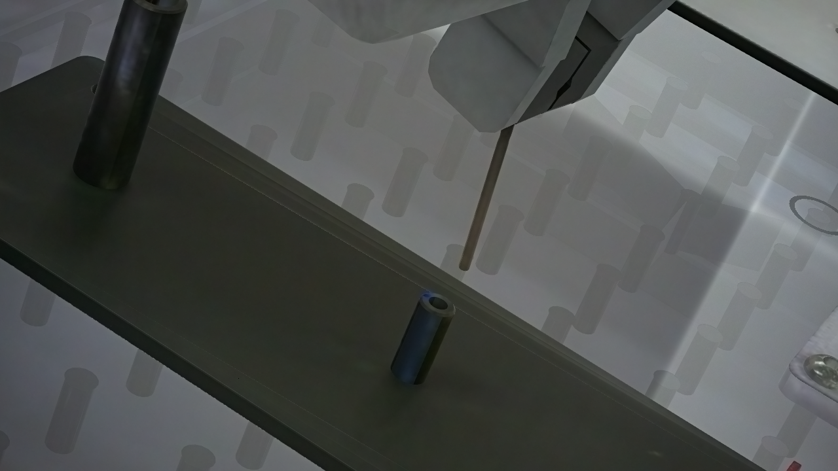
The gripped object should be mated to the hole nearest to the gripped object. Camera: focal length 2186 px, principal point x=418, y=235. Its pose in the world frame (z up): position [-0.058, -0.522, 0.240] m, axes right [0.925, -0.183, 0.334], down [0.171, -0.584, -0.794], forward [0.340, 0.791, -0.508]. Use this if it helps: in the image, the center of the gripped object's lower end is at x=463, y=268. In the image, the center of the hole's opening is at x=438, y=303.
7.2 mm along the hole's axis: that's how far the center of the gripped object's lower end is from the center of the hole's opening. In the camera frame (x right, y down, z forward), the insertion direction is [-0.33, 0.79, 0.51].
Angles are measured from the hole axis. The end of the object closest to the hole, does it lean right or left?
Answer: It leans right.
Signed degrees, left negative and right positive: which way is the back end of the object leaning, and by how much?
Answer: -5.5°
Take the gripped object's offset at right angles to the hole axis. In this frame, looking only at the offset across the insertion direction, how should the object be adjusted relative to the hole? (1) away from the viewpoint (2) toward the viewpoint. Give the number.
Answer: 2
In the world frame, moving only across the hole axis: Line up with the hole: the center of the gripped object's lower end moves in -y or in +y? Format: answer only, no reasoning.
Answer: -y
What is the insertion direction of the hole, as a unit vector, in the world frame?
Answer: [0.00, 0.00, -1.00]
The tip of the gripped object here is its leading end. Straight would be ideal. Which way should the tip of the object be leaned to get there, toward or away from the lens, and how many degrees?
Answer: Away from the lens, 2.9°
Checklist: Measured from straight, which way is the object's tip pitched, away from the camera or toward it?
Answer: The tip is pitched 2.9° toward the camera.
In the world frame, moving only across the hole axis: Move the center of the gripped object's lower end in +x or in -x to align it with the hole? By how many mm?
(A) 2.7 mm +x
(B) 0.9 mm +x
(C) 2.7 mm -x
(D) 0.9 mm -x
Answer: C
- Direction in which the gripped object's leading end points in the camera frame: [-0.26, 0.85, 0.46]
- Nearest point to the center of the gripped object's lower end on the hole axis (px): x=451, y=272
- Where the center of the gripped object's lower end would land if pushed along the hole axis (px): x=449, y=299
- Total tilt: 6.2°
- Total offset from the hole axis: 3.2 mm
